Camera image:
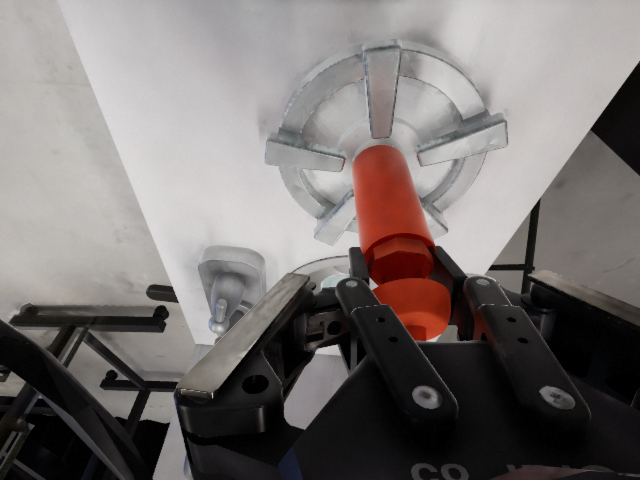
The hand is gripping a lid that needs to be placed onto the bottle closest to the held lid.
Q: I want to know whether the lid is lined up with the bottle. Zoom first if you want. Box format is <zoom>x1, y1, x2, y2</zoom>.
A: <zoom>320, 210, 460, 350</zoom>
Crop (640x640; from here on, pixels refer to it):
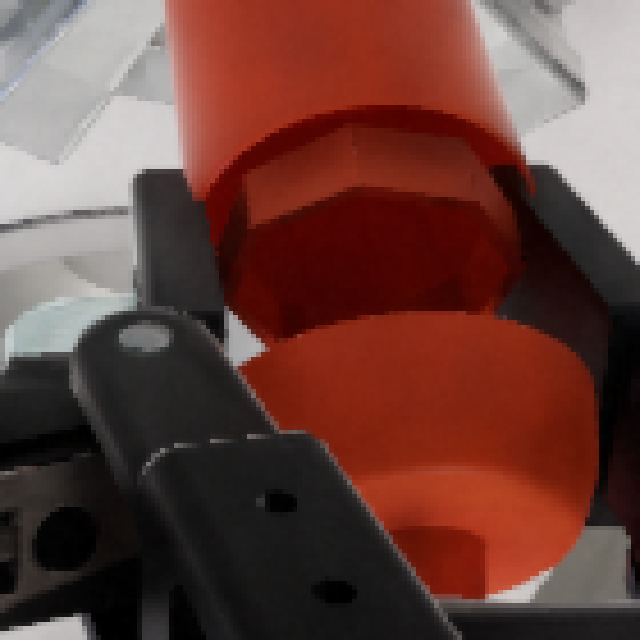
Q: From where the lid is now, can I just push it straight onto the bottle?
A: No. Tilt the lid's back end 4 deg toward the camera, pivoting on its leading end. Then slide it straight on.
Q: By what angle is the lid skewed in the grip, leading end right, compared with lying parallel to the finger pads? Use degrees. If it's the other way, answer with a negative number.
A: 1
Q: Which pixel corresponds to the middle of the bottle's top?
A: [370, 283]
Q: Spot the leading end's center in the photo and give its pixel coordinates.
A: [390, 416]
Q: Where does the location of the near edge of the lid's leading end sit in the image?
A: [375, 311]
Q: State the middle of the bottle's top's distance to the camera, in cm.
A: 15.6 cm
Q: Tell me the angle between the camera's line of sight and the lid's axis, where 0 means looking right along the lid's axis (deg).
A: 61 deg
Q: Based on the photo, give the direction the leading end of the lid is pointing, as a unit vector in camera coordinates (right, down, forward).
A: [0.02, -0.77, 0.64]
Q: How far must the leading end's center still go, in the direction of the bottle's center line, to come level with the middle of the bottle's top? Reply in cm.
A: 1.56 cm
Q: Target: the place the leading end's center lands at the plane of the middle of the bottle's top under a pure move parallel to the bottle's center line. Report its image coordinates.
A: [370, 282]
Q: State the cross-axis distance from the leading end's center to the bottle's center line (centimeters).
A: 0.03 cm
